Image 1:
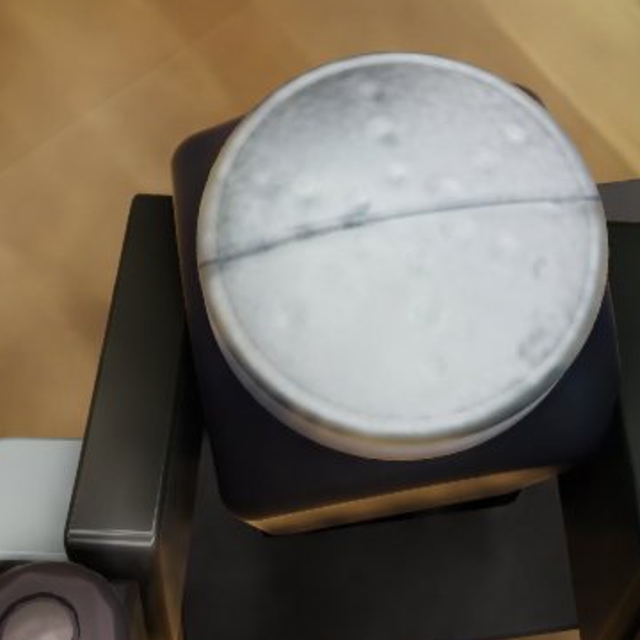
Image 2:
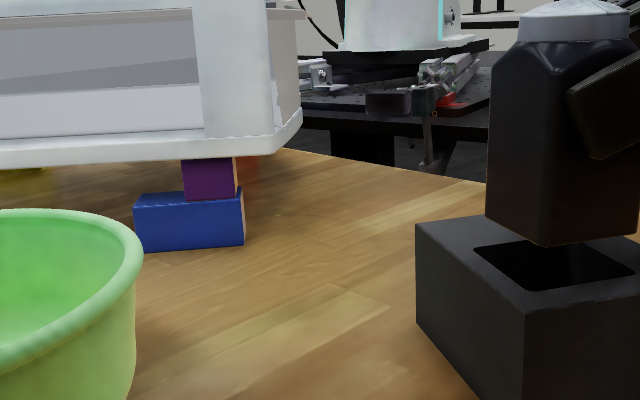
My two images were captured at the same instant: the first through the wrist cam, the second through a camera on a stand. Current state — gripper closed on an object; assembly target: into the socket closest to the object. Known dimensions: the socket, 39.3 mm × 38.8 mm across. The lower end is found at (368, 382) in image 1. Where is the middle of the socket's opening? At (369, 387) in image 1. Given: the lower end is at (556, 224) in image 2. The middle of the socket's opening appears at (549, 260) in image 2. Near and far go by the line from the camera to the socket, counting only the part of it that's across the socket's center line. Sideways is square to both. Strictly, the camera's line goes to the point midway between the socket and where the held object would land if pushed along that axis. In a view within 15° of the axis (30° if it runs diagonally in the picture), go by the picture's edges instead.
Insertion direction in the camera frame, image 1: [0.00, 0.29, 0.96]
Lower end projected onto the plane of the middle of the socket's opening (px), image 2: (554, 260)
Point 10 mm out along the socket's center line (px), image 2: (551, 232)
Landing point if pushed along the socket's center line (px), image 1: (365, 398)
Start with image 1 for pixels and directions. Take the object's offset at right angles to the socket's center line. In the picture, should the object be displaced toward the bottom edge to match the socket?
No
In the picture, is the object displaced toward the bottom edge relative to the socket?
Yes
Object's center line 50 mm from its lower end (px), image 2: (566, 70)
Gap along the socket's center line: 12.7 mm
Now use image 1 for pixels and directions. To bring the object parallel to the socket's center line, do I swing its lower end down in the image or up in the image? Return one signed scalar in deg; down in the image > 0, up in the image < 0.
+1
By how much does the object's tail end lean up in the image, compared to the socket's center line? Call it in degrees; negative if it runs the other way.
-1
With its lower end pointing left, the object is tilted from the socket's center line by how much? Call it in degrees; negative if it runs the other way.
+1
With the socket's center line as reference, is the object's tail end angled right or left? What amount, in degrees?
Right, 1°
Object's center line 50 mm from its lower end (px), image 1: (402, 290)
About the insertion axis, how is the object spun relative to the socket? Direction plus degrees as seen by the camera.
CCW 3°
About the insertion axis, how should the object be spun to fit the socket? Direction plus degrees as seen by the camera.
CW 3°
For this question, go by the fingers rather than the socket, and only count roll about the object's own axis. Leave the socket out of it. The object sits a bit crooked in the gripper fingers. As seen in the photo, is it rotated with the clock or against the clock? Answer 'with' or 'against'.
against
